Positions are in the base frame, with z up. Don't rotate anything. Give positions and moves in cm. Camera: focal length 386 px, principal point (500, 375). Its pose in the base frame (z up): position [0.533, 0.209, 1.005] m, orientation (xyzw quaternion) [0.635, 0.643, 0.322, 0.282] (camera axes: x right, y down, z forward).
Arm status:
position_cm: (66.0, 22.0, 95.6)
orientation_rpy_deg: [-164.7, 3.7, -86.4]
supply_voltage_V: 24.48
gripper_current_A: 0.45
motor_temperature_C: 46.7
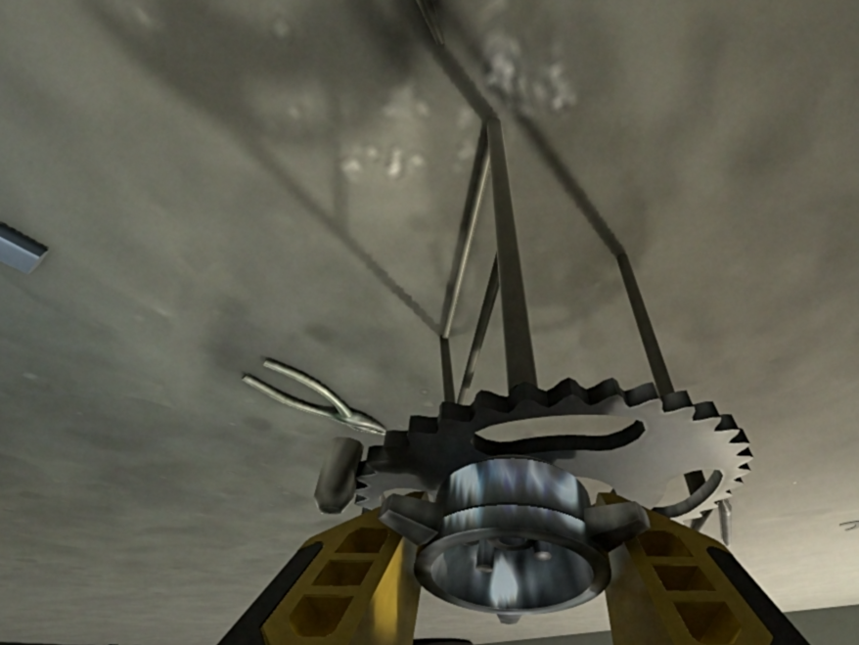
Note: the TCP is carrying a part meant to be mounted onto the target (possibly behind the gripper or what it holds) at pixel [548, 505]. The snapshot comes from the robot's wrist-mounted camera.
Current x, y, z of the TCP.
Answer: (66.0, 22.0, 95.6)

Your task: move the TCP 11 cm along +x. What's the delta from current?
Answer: (11.0, 0.0, 0.0)

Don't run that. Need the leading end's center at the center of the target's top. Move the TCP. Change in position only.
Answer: (3.3, 1.8, -0.7)
